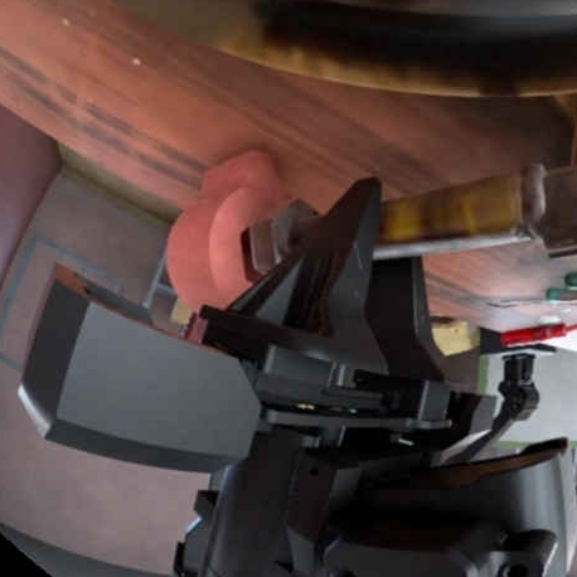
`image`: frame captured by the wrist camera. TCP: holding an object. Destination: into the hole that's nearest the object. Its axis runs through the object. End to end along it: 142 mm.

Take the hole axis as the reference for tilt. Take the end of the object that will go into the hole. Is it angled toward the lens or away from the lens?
Away from the lens

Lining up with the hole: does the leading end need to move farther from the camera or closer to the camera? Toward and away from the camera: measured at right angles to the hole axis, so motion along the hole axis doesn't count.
closer

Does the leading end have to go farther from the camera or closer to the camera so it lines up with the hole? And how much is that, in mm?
2.7 mm closer

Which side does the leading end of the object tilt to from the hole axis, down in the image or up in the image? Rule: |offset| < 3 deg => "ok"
ok
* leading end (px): (279, 244)
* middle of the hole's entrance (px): (272, 253)
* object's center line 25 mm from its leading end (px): (313, 240)
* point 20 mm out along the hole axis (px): (299, 250)
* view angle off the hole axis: 42 deg
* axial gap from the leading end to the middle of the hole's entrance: 4.0 mm
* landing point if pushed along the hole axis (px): (274, 245)
